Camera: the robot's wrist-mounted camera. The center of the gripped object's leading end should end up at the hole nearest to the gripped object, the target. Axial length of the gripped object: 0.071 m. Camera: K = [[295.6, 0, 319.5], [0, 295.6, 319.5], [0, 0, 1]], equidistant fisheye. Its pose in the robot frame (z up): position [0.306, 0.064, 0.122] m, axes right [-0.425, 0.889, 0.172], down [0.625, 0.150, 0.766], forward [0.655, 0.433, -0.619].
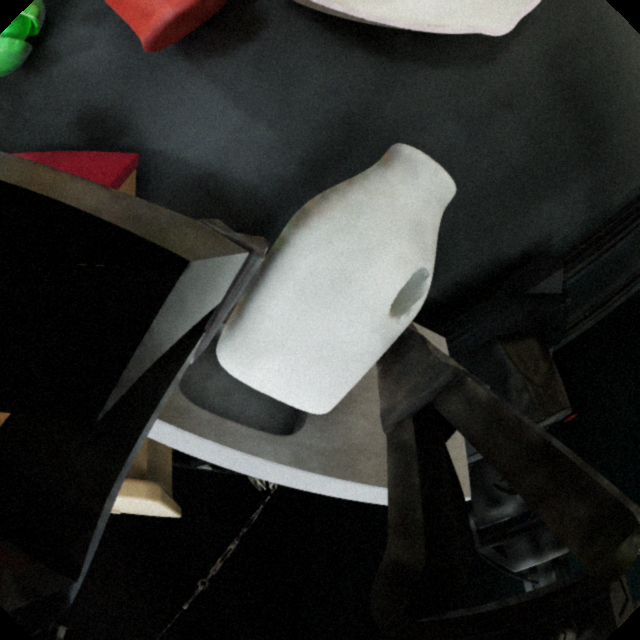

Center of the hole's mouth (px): [250, 375]
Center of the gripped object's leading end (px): [276, 367]
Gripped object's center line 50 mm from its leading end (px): [377, 229]
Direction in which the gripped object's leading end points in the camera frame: [-0.56, 0.75, 0.36]
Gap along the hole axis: 7.8 mm
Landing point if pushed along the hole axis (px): [268, 379]
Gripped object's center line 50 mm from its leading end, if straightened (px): [358, 235]

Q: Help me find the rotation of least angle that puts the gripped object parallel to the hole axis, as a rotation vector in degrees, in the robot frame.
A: [0, 15, 14]

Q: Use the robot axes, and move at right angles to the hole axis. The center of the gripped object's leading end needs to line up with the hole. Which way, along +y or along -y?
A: -y

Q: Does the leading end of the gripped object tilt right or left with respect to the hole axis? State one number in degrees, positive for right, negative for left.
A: -5

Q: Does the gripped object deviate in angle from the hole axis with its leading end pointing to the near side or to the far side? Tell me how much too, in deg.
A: Near side, 20°

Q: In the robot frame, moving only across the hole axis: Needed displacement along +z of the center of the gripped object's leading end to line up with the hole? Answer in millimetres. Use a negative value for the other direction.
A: -0.5

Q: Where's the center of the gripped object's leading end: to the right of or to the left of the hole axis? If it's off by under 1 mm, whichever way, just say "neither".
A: Right

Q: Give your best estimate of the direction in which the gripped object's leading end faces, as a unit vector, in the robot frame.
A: [0.94, -0.24, 0.25]

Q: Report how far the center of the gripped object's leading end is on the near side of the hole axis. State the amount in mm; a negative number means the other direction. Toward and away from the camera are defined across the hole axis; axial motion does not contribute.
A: -2.5

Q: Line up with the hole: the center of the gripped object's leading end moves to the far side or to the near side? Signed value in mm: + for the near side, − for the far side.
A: 2.5
